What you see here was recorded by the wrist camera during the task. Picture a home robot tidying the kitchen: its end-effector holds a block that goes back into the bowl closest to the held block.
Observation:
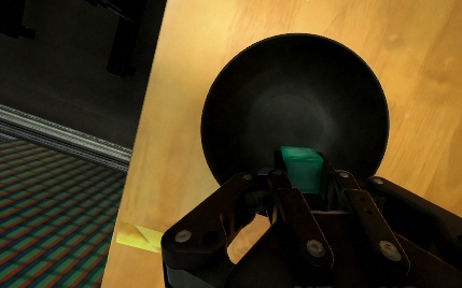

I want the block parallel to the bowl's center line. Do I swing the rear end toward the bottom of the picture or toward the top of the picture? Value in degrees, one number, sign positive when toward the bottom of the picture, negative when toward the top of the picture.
-2
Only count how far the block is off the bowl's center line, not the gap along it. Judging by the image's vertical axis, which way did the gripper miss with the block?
Down
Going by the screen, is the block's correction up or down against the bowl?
The correction is up on the screen.
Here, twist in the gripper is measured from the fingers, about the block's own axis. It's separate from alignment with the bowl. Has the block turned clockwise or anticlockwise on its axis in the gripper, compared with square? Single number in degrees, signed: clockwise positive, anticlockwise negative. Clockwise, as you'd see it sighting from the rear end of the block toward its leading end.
+2
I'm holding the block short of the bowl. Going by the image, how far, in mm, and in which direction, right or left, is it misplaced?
3 mm, left
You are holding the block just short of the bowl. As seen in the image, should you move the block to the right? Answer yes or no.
Yes
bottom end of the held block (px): (295, 162)
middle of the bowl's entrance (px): (297, 133)
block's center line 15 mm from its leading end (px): (298, 168)
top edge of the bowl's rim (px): (299, 35)
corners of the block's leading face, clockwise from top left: (280, 145), (313, 148), (309, 177), (277, 175)
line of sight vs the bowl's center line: 14 degrees
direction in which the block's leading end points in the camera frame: [-0.05, -0.20, 0.98]
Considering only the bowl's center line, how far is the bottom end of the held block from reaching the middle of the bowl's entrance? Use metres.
Hard to tell from nearly end-on: about 0.000 to 0.017 m. A look from the side would settle it.
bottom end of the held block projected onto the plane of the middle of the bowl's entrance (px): (292, 158)
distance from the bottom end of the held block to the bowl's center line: 0.023 m
